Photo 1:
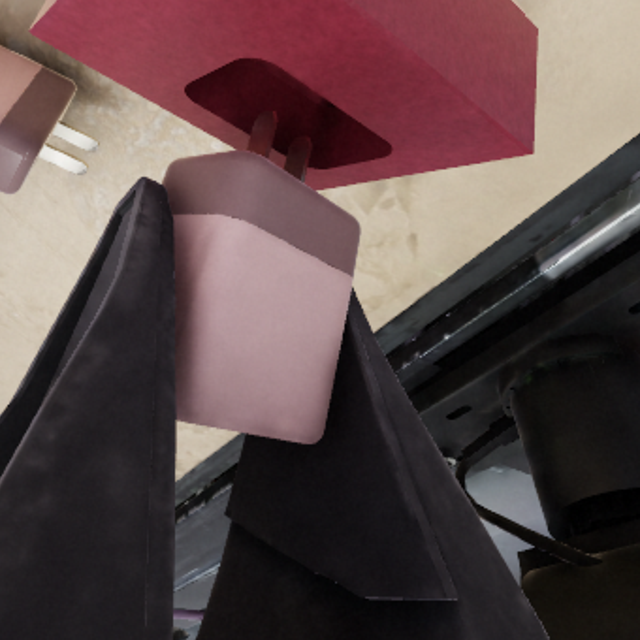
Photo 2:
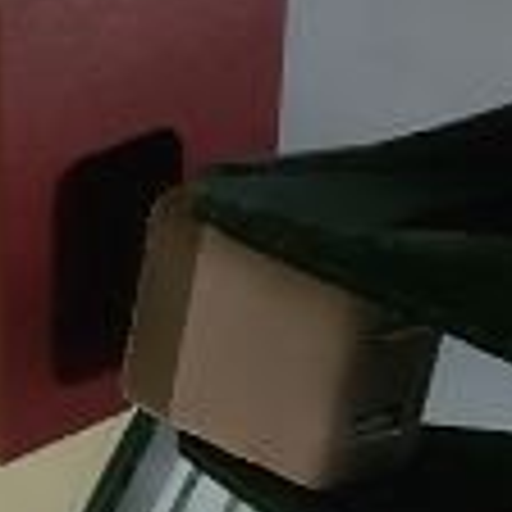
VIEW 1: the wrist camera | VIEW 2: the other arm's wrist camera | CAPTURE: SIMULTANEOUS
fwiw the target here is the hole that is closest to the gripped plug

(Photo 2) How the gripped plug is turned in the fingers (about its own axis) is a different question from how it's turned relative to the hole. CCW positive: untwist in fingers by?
+10°

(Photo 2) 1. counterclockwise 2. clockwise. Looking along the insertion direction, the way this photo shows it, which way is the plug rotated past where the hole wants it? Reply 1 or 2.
2

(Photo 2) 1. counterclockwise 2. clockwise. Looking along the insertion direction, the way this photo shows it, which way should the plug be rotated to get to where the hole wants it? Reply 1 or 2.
1
